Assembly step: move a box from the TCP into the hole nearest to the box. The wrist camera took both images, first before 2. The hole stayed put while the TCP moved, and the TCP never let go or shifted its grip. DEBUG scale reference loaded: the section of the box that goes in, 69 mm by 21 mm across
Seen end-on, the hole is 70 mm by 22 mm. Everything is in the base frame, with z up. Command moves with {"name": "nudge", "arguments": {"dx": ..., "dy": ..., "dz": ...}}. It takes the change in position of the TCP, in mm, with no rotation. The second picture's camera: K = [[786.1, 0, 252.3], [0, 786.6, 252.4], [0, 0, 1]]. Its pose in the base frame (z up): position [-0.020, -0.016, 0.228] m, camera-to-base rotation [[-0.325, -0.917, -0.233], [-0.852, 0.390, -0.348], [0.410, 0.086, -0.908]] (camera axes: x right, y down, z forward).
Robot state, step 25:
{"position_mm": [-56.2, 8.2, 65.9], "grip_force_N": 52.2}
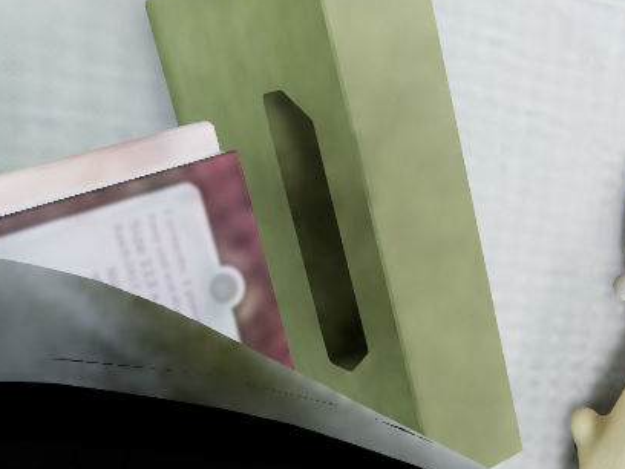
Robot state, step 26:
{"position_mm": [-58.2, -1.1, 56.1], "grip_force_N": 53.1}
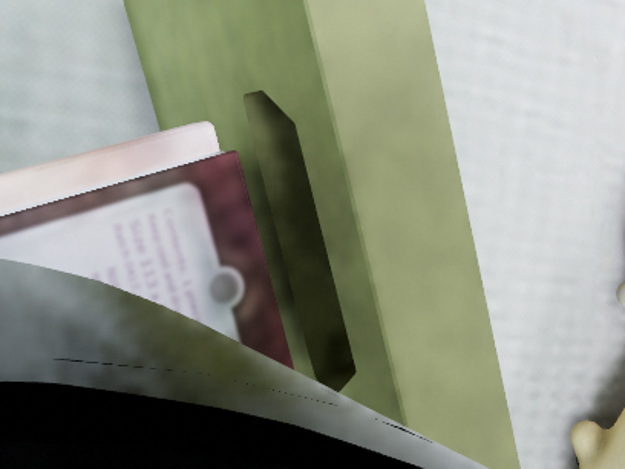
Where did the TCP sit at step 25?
[-56.2, 8.2, 65.9]

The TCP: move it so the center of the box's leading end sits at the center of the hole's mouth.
{"name": "nudge", "arguments": {"dx": 2.2, "dy": -7.9, "dz": 12.9}}

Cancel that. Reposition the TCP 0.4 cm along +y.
{"name": "nudge", "arguments": {"dx": 0.0, "dy": 4.0, "dz": 0.0}}
